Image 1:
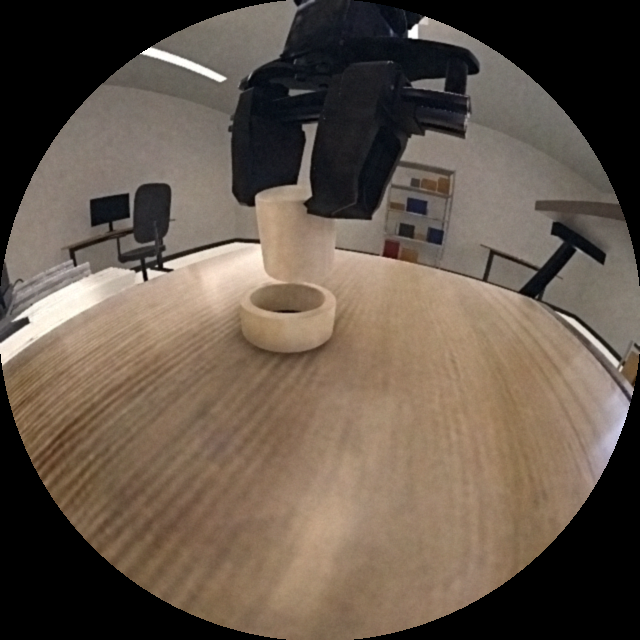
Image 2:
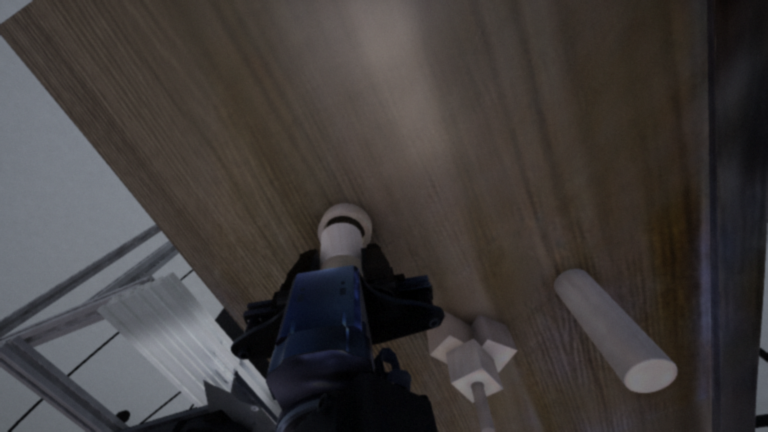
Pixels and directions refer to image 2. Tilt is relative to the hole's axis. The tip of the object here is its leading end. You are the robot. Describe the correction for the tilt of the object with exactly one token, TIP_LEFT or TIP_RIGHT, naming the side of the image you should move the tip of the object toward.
TIP_RIGHT
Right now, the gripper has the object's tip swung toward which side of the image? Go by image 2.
Left
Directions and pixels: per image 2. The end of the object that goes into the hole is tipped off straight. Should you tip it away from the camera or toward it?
away
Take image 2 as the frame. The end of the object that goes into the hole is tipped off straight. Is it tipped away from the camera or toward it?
toward
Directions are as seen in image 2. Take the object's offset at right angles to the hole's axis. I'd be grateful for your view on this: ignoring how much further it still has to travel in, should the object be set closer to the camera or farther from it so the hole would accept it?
farther
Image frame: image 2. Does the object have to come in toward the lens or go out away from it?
out
